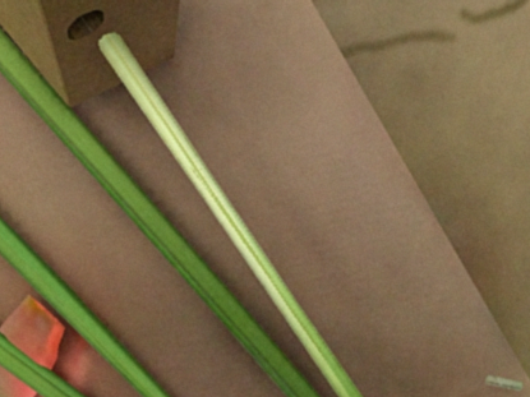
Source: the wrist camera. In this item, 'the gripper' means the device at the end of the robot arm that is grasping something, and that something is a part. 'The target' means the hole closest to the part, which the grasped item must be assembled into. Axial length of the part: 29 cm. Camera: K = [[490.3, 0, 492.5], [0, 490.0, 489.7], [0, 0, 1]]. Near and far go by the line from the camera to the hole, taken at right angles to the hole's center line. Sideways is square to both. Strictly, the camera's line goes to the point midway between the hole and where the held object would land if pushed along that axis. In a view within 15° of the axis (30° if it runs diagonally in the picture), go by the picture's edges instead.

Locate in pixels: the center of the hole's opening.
[85, 25]
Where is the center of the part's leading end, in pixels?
[105, 36]
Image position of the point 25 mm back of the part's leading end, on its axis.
[192, 164]
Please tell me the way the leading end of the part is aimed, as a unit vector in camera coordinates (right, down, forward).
[-0.50, -0.81, -0.31]
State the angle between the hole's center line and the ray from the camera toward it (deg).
71
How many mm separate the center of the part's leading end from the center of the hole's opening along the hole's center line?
2.8 mm
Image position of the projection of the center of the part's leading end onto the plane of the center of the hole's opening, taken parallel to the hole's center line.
[93, 19]
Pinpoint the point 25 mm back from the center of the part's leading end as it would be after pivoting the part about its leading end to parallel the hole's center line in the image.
[205, 168]
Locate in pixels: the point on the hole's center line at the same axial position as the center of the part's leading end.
[98, 41]
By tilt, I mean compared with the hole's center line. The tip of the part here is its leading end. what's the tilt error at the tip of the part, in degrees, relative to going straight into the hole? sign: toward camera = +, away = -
-14°
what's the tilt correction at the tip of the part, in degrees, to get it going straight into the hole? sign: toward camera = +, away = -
+14°
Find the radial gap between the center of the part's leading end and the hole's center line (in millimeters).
1.8
